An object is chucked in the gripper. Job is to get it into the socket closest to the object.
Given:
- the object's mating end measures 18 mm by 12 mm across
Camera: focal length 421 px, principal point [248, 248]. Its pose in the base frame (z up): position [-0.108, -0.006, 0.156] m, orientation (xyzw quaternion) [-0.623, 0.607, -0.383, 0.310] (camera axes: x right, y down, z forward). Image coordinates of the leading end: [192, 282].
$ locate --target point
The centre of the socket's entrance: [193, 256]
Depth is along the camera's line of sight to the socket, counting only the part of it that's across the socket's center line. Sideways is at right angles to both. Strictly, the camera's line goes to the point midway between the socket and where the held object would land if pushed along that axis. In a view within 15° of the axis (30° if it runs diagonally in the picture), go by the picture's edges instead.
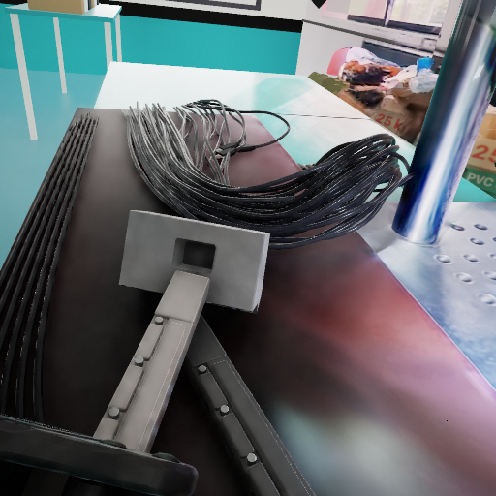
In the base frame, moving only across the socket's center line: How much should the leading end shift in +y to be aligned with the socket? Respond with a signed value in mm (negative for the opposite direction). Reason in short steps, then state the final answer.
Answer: Move down in the image ≈ -12.3 mm, along [-0.50, -0.42, -0.76]
Move away from the camera ≈ -4.7 mm, along [-0.02, 0.88, -0.47]
y: -12.3 × -0.42 + -4.7 × 0.88 = 1.0 mm
Answer: 1.0
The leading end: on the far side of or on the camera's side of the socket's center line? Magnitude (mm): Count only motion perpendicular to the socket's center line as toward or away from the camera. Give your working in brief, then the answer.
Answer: Leading end at [192, 282], socket at [193, 256]
Gap along the axis ≈ 3.3 mm
Pushed straight in, it lands at [193, 281]
Its miss has a component of 8.8 px away from the camera
Scale that way ≈ 1.88 px/mm
Offset = 8.8 / 1.88 = 4.7 mm
Answer: 4.7 mm to the far side
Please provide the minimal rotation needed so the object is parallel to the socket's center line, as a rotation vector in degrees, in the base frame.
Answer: [5, 28, -3]
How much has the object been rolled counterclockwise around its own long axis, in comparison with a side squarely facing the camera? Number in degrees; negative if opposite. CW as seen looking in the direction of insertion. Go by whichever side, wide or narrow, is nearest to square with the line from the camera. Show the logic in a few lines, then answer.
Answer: Across its leading end, its midline runs from [175, 278] to [209, 286]
Square to the camera, that would run from [175, 275] to [208, 289]
So it's rolled about 12° counterclockwise
Answer: 12
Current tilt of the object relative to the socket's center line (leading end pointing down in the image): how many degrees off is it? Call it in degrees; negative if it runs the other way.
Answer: -26
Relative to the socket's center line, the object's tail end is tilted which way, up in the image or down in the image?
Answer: Down
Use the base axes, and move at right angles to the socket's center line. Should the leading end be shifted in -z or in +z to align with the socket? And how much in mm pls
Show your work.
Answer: Move down in the image ≈ -12.3 mm, along [-0.50, -0.42, -0.76]
Move away from the camera ≈ -4.7 mm, along [-0.02, 0.88, -0.47]
z: -12.3 × -0.76 + -4.7 × -0.47 = 11.6 mm
Answer: 11.6 mm +z
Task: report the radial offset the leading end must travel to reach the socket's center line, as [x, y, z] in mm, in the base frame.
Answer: [6.2, 1.1, 11.5]
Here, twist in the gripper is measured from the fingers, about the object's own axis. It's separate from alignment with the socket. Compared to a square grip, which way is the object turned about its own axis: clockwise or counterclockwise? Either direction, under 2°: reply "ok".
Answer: Clockwise
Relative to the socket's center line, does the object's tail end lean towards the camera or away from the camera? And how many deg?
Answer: 13° away
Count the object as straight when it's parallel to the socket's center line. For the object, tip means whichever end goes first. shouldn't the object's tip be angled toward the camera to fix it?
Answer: no
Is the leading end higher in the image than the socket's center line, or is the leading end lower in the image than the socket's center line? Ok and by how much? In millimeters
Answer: 12.3 mm lower
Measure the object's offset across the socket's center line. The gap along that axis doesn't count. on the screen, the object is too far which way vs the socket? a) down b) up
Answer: a
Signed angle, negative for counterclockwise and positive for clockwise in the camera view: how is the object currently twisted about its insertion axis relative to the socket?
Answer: 5°
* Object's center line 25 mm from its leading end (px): [177, 315]
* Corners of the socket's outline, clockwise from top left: [175, 237], [216, 245], [211, 274], [171, 267]
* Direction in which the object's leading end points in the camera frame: [0.15, -0.53, 0.83]
